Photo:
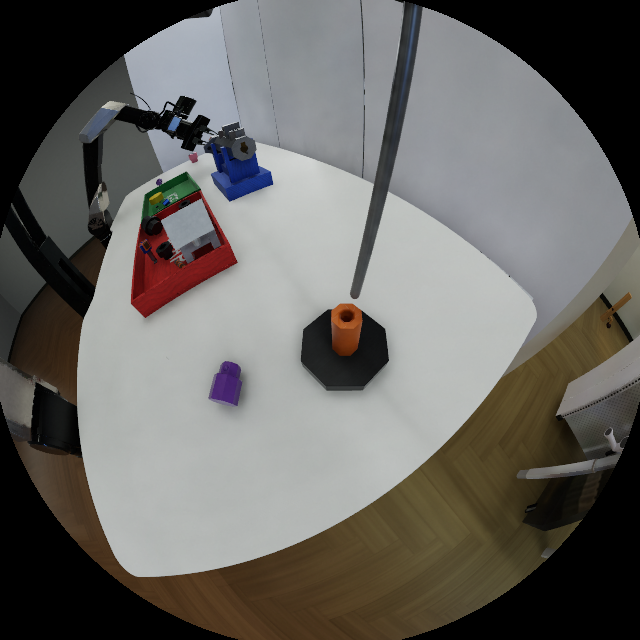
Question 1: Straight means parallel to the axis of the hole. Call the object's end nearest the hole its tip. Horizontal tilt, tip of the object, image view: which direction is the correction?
Right

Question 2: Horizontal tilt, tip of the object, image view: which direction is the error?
Left

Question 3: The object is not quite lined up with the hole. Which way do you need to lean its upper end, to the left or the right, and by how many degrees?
To the left, 6.6°

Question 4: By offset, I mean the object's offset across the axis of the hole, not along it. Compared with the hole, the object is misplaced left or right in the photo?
Right

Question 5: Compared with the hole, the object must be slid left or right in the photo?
Left

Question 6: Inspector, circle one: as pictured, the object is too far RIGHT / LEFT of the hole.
Right

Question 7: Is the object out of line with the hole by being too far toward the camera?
No

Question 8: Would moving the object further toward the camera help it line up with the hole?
Yes

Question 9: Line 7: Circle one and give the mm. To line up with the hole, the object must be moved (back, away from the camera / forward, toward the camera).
Forward, toward the camera, 7 mm

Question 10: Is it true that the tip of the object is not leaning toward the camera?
No
